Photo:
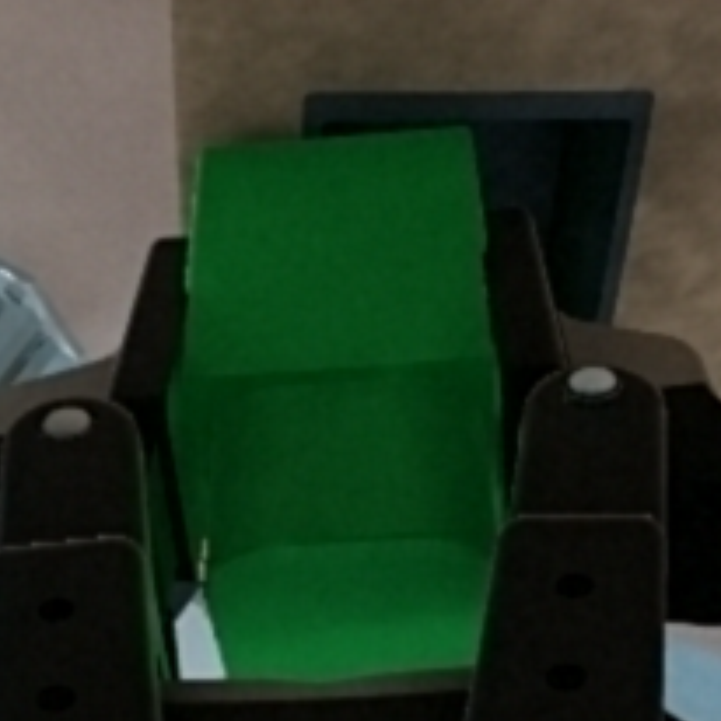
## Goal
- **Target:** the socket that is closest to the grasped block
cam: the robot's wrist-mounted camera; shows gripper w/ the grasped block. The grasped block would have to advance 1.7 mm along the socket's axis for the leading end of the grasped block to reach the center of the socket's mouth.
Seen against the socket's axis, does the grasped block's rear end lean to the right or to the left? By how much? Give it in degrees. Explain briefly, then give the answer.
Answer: Leading end at (355, 328)
50 mm back along its center line: (367, 657)
If it were straight, that would be at (373, 661)
The difference has a component of 5.8 px to the left
At about 9.73 px/mm, that's 5.8 / 9.73 = 0.6 mm
Its rear end leans asin(0.6 / 50) = 1° that way, so its leading end points to the right
=> Left, 1°

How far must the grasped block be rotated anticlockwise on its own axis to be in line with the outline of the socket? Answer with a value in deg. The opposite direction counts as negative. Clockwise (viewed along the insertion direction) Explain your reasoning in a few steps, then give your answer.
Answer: Across its leading end, its midline runs from (232, 336) to (479, 318)
Matched to the socket, that would run from (231, 327) to (478, 327)
So it's rolled about 6° anticlockwise
=> -6

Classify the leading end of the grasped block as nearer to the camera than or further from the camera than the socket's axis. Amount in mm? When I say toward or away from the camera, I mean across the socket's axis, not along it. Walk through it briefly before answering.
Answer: Leading end at (355, 328), socket at (458, 326)
Gap along the axis ≈ 1.7 mm
Pushed straight in, it lands at (355, 319)
Its miss has a component of 16.9 px nearer to the camera
Scale that way ≈ 5.36 px/mm
Offset = 16.9 / 5.36 = 3.2 mm
=> Nearer, 3.2 mm

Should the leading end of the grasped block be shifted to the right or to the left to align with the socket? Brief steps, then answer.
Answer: Leading end at (355, 328), socket at (458, 326)
Gap along the axis ≈ 1.7 mm
Pushed straight in, it lands at (355, 319)
Its miss has a component of 102.0 px to the left
Scale that way ≈ 7.81 px/mm
Offset = 102.0 / 7.81 = 13.1 mm
=> Right

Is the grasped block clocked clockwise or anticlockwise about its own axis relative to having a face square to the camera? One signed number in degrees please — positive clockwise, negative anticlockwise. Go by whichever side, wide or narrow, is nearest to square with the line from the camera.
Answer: -3

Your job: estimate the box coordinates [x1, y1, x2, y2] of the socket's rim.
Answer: [312, 117, 633, 489]

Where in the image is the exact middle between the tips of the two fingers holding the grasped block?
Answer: (347, 297)
